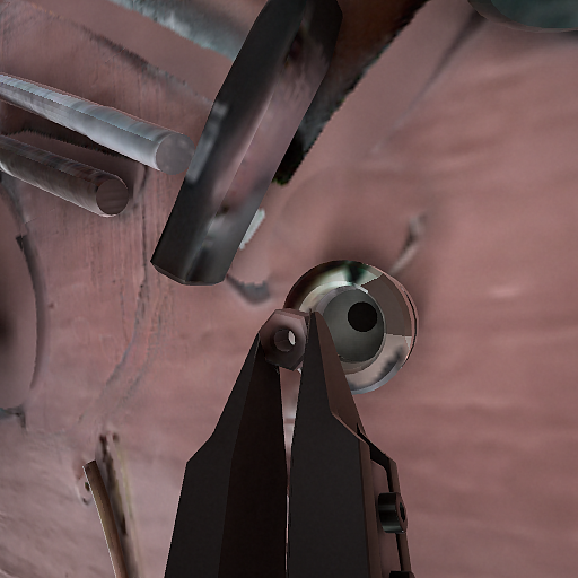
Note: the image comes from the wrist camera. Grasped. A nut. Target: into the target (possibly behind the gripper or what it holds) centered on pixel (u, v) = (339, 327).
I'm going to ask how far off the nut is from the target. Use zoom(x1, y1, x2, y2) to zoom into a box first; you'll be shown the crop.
zoom(160, 220, 440, 500)
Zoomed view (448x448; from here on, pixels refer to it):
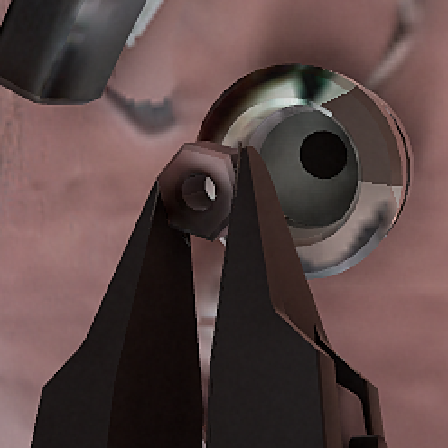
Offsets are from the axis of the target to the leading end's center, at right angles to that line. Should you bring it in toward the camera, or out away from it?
In toward the camera
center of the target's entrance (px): (286, 171)
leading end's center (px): (222, 185)
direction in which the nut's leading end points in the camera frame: [0.44, 0.02, 0.90]
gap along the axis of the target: 5.4 mm
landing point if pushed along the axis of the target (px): (234, 181)
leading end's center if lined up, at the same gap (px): (276, 175)
